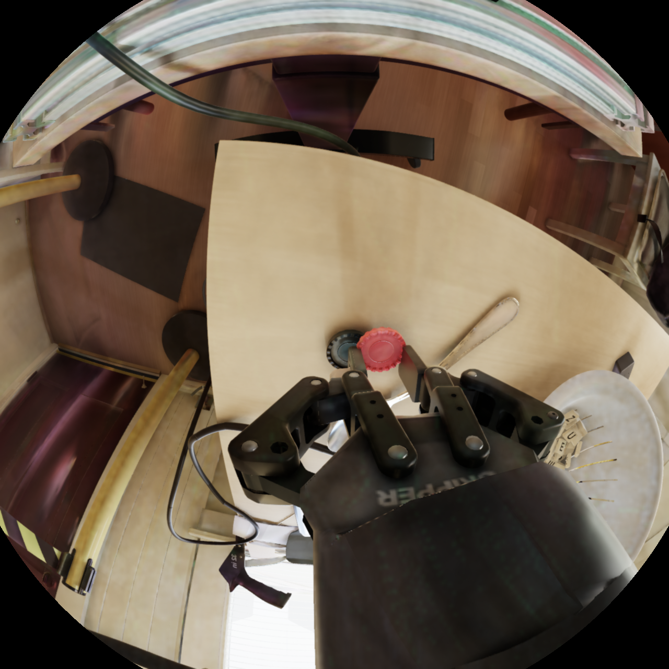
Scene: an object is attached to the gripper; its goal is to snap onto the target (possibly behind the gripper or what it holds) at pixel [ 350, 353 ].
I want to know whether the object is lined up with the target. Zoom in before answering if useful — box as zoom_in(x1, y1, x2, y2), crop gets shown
zoom_in(300, 250, 460, 410)
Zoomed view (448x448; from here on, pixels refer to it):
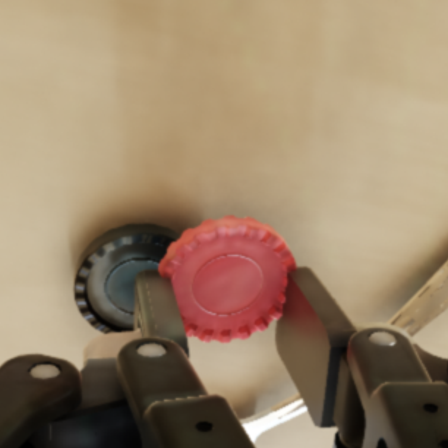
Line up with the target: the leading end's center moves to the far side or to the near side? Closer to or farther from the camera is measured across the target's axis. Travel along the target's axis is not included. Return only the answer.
Far side
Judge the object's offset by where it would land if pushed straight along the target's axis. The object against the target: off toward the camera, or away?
toward the camera
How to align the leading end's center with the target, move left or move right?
Left
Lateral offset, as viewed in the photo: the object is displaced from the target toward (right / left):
Right
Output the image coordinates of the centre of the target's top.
(140, 290)
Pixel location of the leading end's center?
(225, 275)
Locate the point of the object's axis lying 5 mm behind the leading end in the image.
(229, 287)
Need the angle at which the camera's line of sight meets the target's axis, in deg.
35°
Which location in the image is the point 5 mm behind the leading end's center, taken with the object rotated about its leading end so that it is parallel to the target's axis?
(229, 287)
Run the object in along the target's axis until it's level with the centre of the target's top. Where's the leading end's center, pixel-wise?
(219, 257)
